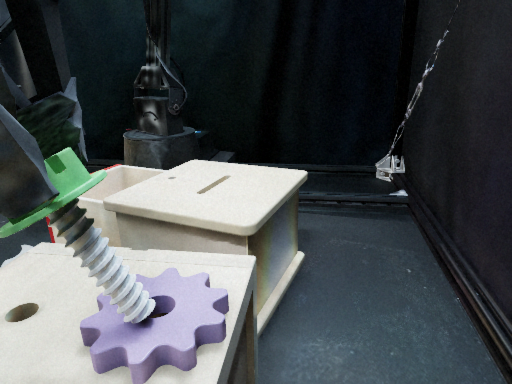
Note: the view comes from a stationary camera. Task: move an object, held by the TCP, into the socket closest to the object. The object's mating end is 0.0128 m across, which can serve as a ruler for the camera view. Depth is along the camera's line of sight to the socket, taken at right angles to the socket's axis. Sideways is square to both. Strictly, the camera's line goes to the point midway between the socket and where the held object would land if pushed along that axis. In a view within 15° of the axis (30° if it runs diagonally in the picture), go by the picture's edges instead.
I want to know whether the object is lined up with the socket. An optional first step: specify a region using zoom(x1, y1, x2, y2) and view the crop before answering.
zoom(40, 200, 220, 380)
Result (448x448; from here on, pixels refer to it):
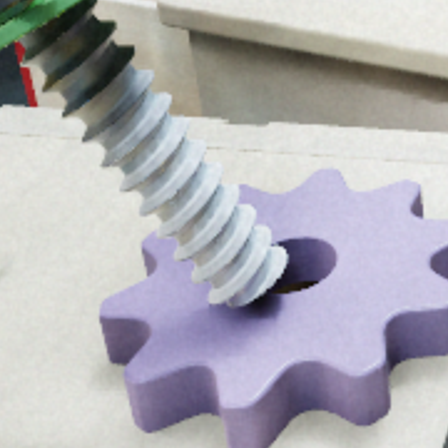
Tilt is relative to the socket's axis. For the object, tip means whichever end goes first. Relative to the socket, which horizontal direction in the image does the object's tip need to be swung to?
Left
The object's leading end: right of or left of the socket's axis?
Left
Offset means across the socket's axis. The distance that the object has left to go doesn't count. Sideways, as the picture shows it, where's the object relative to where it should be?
Too far left
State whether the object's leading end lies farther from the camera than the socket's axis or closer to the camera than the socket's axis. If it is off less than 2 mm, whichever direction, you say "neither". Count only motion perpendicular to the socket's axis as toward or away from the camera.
Closer
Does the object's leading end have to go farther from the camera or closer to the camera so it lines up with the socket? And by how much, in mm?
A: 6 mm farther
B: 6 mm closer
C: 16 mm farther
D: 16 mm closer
A
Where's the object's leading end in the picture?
[255, 278]
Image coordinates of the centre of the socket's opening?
[292, 263]
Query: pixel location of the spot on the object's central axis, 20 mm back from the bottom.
[172, 170]
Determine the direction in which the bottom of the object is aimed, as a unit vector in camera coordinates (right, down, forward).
[0.45, 0.83, 0.32]
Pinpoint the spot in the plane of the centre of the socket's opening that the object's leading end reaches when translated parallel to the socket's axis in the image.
[258, 300]
